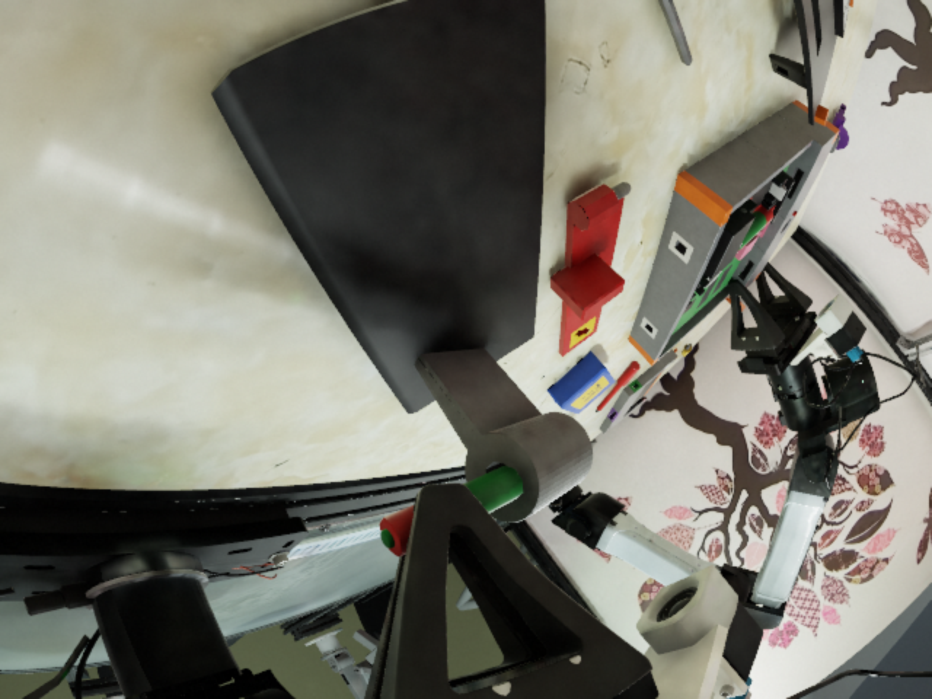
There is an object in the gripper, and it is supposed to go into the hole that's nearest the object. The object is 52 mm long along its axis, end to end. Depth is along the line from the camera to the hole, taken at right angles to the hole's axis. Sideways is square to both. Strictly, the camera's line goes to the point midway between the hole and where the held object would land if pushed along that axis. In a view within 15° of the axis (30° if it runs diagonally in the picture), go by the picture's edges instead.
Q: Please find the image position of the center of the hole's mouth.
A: (499, 479)
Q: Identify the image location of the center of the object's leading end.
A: (511, 481)
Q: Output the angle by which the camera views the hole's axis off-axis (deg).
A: 43
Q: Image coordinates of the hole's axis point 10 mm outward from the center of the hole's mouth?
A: (481, 487)
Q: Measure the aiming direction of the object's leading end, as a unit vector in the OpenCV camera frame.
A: [0.76, -0.14, 0.63]
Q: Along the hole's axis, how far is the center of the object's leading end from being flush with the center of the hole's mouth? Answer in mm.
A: 1 mm
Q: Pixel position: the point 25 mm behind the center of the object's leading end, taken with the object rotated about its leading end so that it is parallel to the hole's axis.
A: (463, 504)
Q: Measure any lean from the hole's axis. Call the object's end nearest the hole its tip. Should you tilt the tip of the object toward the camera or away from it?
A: away
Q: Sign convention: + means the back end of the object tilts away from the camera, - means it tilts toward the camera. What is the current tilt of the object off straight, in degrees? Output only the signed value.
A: +9
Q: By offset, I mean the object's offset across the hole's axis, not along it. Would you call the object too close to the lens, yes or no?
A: Yes
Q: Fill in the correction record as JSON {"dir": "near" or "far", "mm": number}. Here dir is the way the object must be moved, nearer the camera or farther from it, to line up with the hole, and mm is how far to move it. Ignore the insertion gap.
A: {"dir": "far", "mm": 6}
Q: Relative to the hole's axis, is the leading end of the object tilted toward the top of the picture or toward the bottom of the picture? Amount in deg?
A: 0°
